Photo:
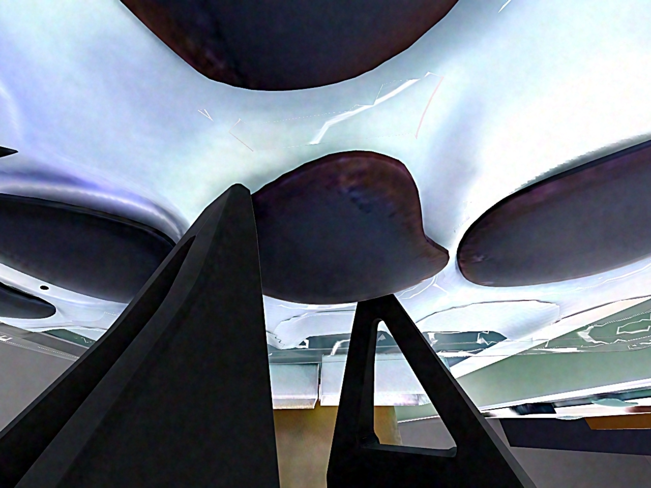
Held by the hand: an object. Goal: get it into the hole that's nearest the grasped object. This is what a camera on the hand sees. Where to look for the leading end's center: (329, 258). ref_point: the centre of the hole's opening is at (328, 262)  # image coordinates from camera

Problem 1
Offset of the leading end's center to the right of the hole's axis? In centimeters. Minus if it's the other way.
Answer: 0.05
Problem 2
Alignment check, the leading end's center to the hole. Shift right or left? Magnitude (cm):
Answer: Left, 0.05 cm
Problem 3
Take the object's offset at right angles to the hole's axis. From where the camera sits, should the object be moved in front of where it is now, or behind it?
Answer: behind
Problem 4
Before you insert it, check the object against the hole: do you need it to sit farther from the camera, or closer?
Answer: Farther
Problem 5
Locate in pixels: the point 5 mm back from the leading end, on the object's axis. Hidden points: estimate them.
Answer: (329, 271)
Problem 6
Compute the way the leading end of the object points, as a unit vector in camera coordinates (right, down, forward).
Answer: [-0.02, -0.83, 0.55]
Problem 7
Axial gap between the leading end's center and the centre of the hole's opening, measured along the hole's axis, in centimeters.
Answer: 0.76 cm
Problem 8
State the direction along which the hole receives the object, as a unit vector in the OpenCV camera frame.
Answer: [-0.01, -0.75, 0.66]
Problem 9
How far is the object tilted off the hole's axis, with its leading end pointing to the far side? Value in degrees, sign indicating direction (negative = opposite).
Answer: -8
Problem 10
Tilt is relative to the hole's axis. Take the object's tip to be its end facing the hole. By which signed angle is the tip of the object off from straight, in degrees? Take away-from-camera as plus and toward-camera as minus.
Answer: -8°
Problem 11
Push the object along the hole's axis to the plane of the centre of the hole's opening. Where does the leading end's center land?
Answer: (329, 242)
